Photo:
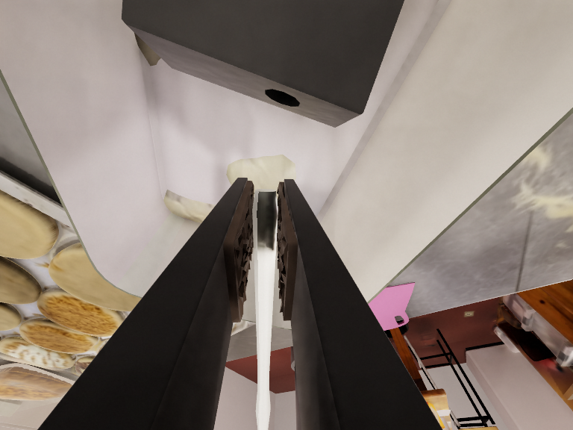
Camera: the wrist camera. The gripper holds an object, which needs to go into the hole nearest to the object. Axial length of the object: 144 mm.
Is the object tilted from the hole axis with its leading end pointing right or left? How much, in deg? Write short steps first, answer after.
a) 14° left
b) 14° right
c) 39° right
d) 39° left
Leading end at (265, 190)
50 mm back along its center line: (263, 304)
If it were straight, that would be at (235, 300)
The difference has a component of 28.3 px right
At about 2.3 px/mm, that's 28.3 / 2.3 = 12.3 mm
Its tail end leans asin(12.3 / 50) = 14° that way, so its leading end points left
Answer: a
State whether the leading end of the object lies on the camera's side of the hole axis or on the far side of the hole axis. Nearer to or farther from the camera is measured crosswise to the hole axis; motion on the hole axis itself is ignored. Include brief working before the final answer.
Leading end at (265, 190), hole at (282, 98)
Gap along the axis ≈ 30.1 mm
Pushed straight in, it lands at (289, 103)
Its miss has a component of 1.8 px away from the camera
Scale that way ≈ 0.98 px/mm
Offset = 1.8 / 0.98 = 1.8 mm
Answer: Far side
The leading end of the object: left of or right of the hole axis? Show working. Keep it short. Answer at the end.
Leading end at (265, 190), hole at (282, 98)
Gap along the axis ≈ 30.1 mm
Pushed straight in, it lands at (289, 103)
Its miss has a component of 7.9 px right
Scale that way ≈ 3.12 px/mm
Offset = 7.9 / 3.12 = 2.5 mm
Answer: Right
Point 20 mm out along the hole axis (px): (266, 160)
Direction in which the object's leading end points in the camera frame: [0.04, -0.96, -0.26]
